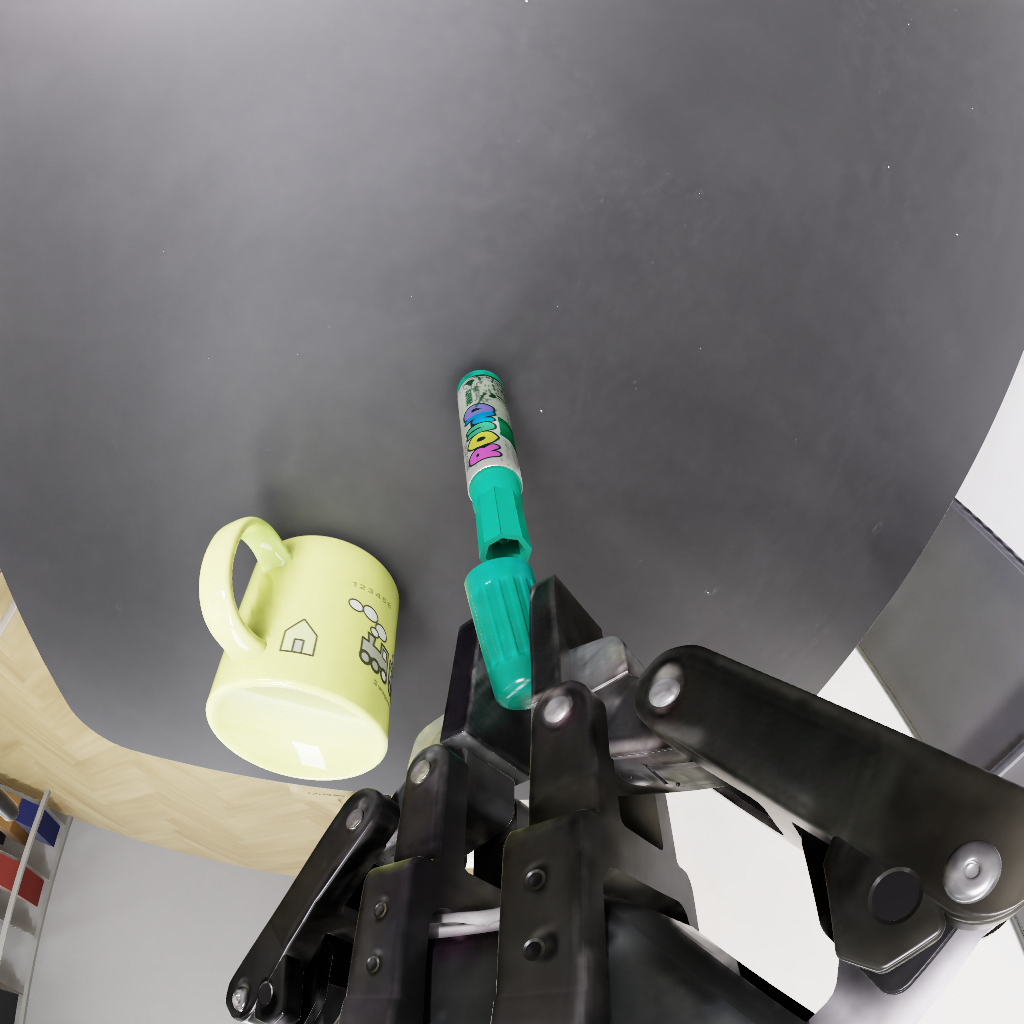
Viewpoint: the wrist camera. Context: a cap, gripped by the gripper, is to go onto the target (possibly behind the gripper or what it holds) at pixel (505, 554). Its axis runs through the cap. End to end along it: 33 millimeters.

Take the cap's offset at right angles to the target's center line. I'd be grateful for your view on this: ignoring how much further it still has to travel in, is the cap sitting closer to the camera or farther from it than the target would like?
farther
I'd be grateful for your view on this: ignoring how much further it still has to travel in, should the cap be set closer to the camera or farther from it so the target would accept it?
closer
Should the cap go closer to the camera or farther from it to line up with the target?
Closer
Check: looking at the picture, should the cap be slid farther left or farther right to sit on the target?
Farther right
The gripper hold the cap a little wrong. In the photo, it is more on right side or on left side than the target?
Left side
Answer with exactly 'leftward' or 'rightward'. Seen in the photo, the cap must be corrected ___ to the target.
rightward
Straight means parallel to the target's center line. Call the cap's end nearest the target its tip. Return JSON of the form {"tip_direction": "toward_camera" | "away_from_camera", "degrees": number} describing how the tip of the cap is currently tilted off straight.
{"tip_direction": "toward_camera", "degrees": 14}
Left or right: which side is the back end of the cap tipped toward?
Right
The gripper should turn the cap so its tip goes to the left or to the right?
So the tip goes to the right.
